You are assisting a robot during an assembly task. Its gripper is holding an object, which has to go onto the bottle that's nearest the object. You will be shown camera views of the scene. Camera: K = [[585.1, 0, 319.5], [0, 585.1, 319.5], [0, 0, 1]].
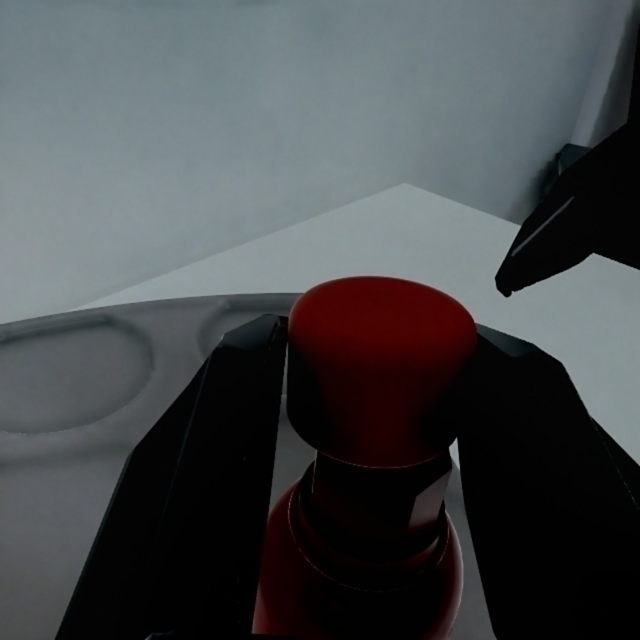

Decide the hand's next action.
Tilt the object's tail end 3° to the right and 6° toward the viewer, pivoting on its lower end. Move the object 3 mm to the right and 2 mm toward the viewer. Then slide it straight on.
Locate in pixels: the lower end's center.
(372, 410)
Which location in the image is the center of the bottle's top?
(384, 439)
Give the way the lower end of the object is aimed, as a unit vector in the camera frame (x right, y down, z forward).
[-0.05, 0.89, 0.46]
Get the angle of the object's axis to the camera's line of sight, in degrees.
54°
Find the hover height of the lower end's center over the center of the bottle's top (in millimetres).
5 mm
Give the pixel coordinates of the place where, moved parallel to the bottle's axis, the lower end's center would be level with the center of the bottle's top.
(369, 429)
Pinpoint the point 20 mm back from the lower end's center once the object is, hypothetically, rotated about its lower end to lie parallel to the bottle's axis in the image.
(389, 317)
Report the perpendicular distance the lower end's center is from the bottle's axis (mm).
4 mm
